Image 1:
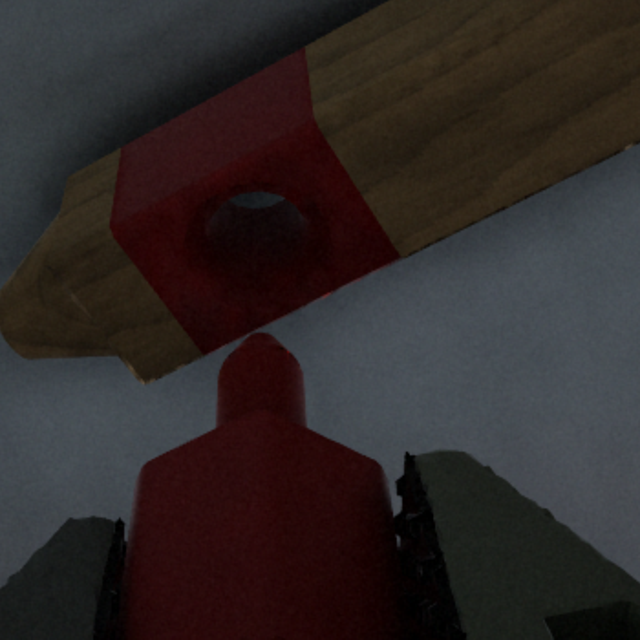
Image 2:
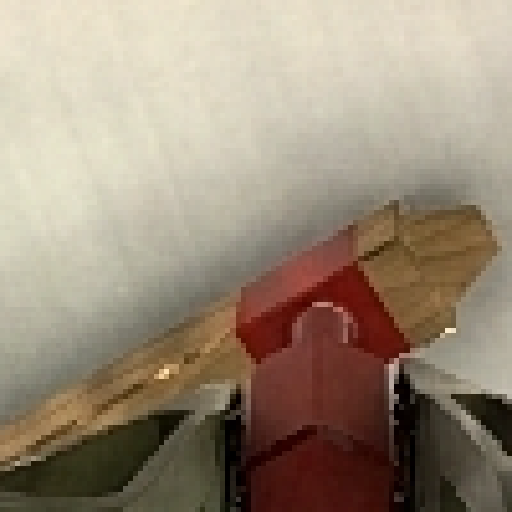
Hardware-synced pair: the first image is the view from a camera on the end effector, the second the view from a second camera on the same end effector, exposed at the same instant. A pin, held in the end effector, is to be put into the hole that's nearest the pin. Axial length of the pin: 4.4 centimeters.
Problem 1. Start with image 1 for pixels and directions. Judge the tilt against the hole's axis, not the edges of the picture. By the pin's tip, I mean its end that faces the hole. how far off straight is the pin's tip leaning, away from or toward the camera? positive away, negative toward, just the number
+5°
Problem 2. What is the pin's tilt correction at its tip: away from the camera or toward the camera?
The tip needs 5° toward the camera.
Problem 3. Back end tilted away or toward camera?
toward
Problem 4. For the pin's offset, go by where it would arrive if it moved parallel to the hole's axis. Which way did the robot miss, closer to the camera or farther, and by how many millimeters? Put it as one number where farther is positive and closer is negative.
+6.8 mm
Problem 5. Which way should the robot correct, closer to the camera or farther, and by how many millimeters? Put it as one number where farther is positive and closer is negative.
-6.8 mm
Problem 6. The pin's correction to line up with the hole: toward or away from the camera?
Toward
